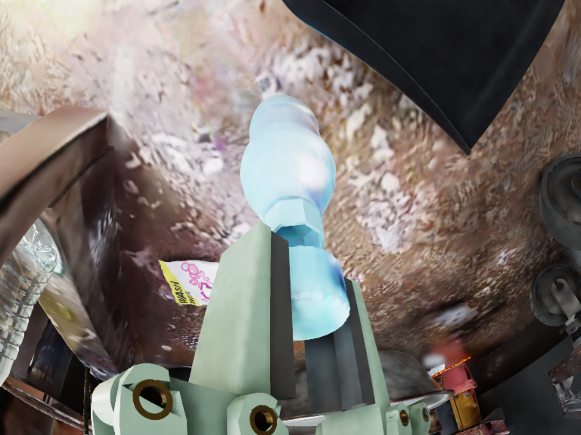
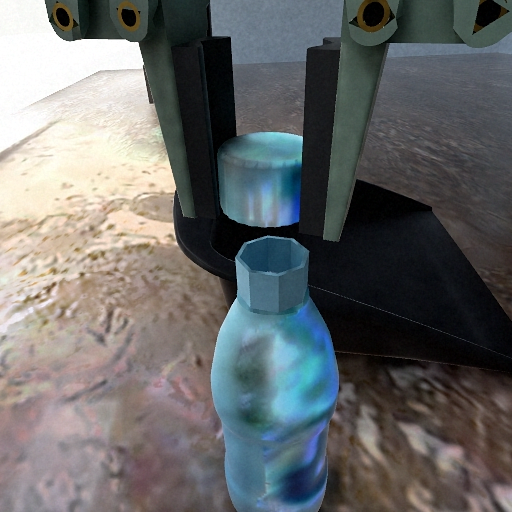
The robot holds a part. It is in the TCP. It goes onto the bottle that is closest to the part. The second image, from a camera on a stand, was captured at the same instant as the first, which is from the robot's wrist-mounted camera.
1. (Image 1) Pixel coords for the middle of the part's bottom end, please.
[298, 275]
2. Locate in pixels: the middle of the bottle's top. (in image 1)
[295, 245]
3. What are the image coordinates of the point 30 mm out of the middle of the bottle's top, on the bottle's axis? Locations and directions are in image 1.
[301, 305]
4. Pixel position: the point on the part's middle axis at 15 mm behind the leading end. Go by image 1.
[302, 310]
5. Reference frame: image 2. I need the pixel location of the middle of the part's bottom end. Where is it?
[267, 203]
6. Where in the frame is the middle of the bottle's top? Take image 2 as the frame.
[272, 254]
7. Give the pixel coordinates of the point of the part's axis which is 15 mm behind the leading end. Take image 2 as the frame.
[267, 160]
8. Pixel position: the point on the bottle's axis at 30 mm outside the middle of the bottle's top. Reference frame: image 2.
[271, 174]
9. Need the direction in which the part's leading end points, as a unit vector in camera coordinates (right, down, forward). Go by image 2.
[0.02, 0.82, 0.57]
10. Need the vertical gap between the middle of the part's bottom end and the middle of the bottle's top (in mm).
19 mm
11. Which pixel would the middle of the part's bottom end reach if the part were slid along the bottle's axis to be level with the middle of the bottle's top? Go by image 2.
[268, 250]
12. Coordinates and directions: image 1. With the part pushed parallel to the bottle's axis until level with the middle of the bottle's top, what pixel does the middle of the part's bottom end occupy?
[294, 240]
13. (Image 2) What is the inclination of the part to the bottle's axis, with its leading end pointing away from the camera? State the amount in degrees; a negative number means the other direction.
1.1
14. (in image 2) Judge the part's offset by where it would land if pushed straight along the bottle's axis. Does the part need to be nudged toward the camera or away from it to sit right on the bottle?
Toward it
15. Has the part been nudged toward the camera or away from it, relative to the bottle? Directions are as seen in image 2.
Away from it
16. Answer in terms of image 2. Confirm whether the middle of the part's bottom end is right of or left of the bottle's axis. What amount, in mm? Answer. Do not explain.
Left, 1 mm
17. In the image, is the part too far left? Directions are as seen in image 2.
Yes
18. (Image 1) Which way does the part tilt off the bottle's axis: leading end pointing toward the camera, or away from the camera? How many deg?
Toward, 1.4°
